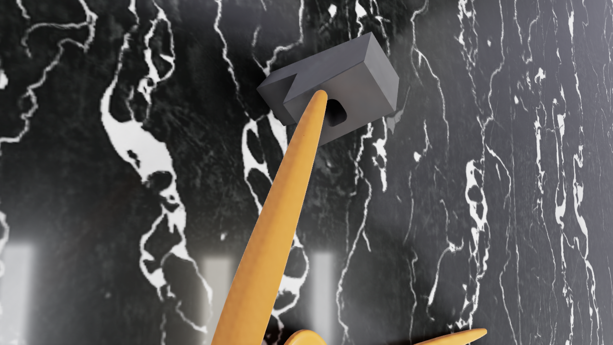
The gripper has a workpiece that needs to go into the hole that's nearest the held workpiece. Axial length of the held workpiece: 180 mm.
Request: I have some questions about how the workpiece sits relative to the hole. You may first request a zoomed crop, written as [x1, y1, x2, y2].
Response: [260, 20, 400, 160]
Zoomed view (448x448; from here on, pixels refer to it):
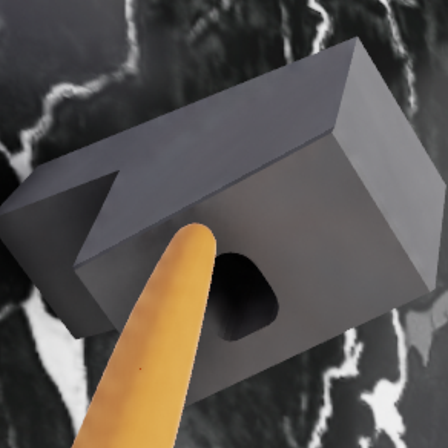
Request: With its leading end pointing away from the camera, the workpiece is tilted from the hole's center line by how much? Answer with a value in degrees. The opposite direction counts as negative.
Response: -9.1
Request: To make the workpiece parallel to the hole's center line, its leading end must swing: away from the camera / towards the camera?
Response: away
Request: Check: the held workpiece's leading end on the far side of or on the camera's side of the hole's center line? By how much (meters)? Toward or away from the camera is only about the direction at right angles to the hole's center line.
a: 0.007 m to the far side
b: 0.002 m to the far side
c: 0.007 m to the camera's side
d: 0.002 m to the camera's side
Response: c
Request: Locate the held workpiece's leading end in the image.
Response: (199, 231)
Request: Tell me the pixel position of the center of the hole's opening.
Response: (229, 297)
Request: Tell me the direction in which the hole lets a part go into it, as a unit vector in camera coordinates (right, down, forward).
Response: [0.19, -0.57, 0.80]
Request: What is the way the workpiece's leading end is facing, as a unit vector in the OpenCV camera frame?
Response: [0.22, -0.69, 0.69]
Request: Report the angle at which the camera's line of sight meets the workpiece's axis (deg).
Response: 37.3
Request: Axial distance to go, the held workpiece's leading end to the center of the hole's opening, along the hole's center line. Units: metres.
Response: 0.002 m
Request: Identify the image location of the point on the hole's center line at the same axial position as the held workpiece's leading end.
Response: (226, 307)
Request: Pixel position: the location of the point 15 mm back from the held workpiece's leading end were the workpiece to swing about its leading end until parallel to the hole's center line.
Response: (172, 304)
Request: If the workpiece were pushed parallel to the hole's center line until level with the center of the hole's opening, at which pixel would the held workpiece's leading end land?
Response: (203, 222)
